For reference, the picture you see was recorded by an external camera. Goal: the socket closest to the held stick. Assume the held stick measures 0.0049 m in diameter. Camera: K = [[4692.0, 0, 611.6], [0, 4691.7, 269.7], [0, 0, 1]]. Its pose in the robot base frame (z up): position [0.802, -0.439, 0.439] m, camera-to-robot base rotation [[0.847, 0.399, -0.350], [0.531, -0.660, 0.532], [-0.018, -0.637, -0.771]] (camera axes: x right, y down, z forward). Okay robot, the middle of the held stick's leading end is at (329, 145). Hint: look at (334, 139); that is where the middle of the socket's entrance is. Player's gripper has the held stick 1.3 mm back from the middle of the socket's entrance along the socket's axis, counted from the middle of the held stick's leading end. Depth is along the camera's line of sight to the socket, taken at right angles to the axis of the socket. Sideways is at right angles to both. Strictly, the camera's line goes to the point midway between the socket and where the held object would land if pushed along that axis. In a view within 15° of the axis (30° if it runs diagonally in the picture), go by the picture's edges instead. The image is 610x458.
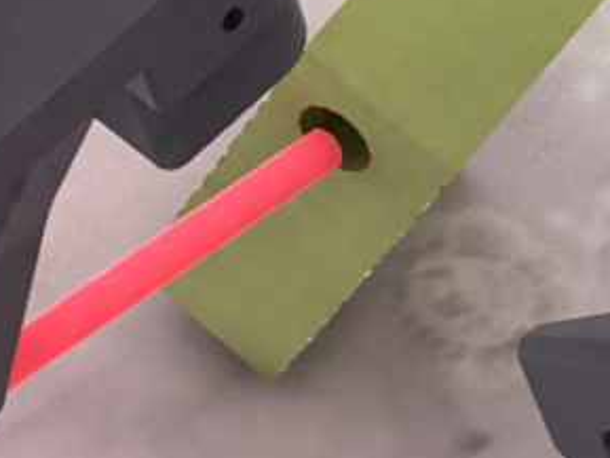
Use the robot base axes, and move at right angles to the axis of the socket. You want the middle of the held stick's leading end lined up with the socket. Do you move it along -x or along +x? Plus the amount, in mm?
0.3 mm -x
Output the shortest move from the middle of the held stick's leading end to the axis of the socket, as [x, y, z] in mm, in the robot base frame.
[-0.3, 0.0, -0.4]
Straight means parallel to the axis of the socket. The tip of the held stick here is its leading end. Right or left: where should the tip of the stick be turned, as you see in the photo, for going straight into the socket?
left
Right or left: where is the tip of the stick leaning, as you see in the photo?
right
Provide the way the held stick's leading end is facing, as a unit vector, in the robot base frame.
[0.22, 0.97, -0.07]
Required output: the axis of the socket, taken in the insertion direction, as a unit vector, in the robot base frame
[0.00, 1.00, 0.00]
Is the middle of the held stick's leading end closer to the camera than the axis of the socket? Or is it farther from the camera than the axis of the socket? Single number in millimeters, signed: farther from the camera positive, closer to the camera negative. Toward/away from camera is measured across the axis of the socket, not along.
-0.4
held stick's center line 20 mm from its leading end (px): (193, 238)
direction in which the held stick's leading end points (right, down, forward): [0.70, -0.51, 0.50]
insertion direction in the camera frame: [0.53, -0.66, 0.53]
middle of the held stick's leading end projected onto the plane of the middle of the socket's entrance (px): (336, 137)
